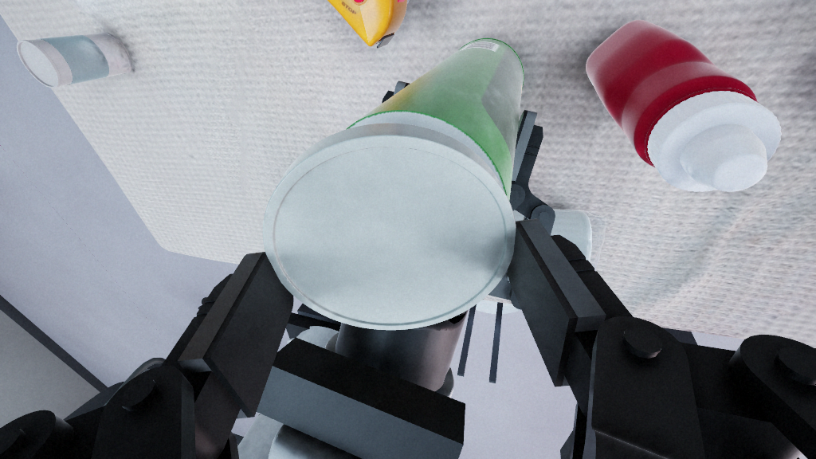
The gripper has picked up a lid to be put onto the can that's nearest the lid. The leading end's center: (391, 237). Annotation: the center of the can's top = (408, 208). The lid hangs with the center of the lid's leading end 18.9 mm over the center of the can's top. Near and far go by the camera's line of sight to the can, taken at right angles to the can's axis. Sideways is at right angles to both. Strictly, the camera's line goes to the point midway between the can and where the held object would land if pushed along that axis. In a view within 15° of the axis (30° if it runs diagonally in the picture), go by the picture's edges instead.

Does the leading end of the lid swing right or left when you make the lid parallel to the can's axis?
right

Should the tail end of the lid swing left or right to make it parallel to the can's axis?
left

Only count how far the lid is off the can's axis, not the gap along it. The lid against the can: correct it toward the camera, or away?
away

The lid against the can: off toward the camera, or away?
toward the camera

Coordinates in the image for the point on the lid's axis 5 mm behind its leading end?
(391, 248)

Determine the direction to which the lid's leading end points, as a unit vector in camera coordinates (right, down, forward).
[-0.03, -0.61, 0.80]

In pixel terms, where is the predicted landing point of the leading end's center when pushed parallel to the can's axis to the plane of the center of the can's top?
(410, 205)

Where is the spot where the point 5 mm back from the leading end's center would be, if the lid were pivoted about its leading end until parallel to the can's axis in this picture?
(386, 247)
